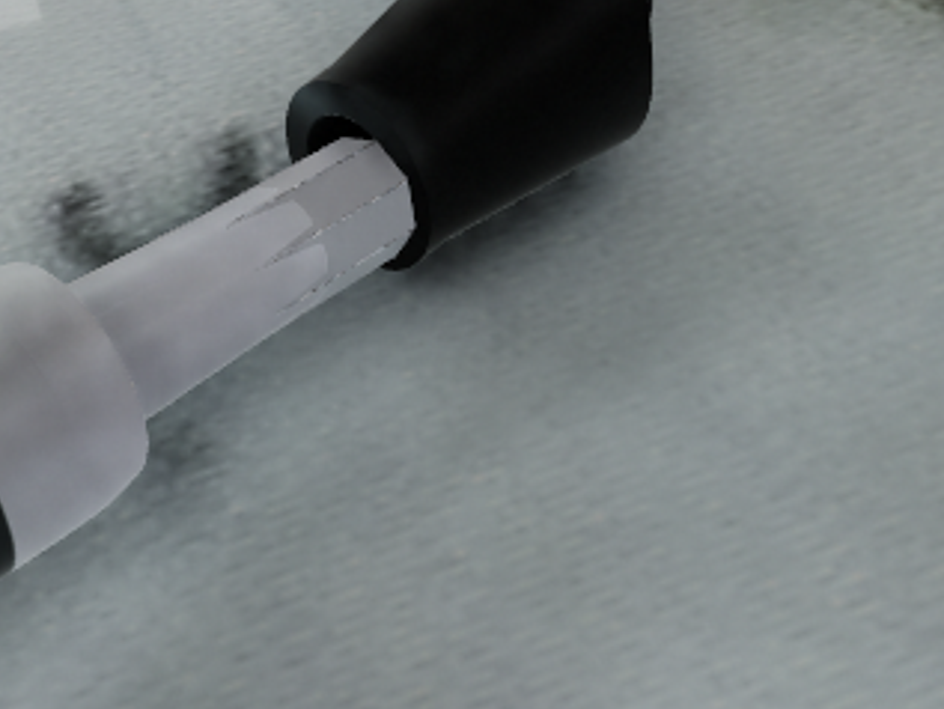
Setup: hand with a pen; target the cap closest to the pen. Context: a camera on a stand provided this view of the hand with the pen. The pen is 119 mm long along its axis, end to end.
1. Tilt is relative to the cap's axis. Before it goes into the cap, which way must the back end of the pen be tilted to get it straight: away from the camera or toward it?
The back end must be tilted 7.5° away from the camera.

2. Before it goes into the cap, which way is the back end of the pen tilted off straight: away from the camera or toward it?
The back end is tilted 7.5° toward the camera.

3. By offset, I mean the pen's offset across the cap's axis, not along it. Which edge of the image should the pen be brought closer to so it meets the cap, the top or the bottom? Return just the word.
top

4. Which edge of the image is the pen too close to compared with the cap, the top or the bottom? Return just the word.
bottom

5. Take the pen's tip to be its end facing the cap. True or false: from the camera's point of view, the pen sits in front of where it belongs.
True

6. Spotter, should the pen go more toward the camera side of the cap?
No

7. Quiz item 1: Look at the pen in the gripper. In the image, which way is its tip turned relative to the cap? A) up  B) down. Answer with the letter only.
B
